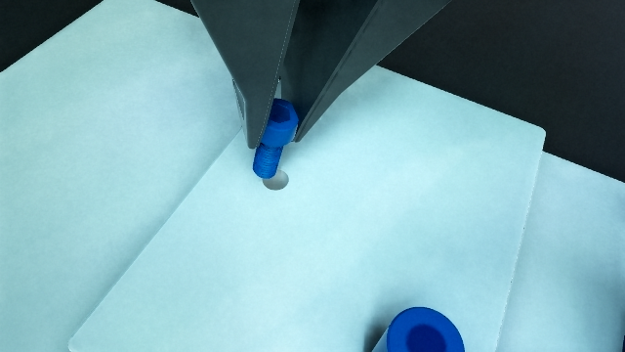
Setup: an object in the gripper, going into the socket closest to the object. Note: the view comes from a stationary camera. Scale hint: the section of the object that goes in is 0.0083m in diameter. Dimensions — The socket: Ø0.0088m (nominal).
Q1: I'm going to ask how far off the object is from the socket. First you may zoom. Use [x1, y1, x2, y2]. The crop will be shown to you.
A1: [190, 90, 320, 220]
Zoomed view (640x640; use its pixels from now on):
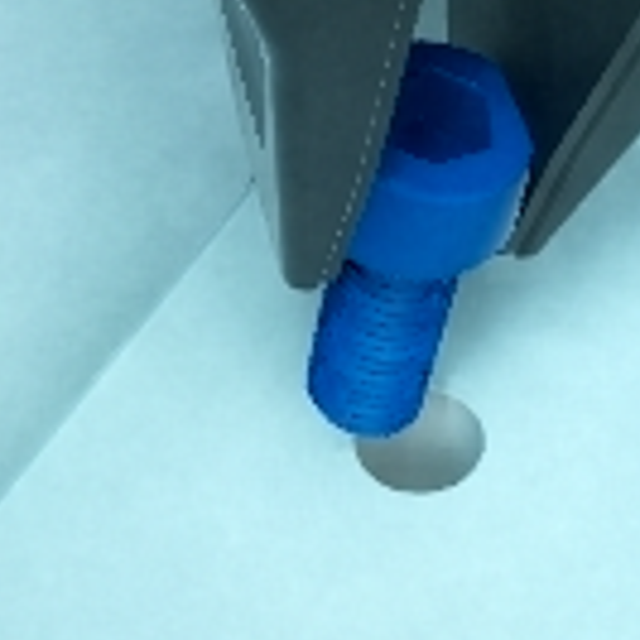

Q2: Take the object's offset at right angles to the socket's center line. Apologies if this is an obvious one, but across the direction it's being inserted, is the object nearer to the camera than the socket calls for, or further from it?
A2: further

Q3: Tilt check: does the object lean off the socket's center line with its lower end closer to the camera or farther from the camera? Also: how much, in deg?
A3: farther, 2 degrees

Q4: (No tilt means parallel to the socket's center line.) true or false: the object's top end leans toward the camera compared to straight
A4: true

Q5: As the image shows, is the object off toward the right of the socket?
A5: No

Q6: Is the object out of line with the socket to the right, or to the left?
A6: left

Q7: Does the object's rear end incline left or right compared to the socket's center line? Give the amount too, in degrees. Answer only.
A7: right, 8 degrees

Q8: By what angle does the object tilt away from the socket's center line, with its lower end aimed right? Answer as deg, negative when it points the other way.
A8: -8

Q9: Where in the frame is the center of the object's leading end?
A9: (364, 389)

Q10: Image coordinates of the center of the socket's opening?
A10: (419, 438)

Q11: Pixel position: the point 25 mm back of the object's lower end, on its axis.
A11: (420, 151)

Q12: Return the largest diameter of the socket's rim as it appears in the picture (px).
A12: 129 px

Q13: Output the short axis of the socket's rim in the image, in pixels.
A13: 104 px

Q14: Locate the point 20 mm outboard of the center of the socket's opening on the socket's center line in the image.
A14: (423, 253)

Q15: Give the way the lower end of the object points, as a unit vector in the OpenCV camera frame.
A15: [-0.22, 0.56, 0.80]

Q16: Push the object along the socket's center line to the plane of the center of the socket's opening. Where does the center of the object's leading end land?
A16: (365, 419)

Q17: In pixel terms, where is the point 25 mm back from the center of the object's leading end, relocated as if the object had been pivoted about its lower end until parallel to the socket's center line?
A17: (361, 140)

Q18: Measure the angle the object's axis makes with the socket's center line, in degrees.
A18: 8 degrees
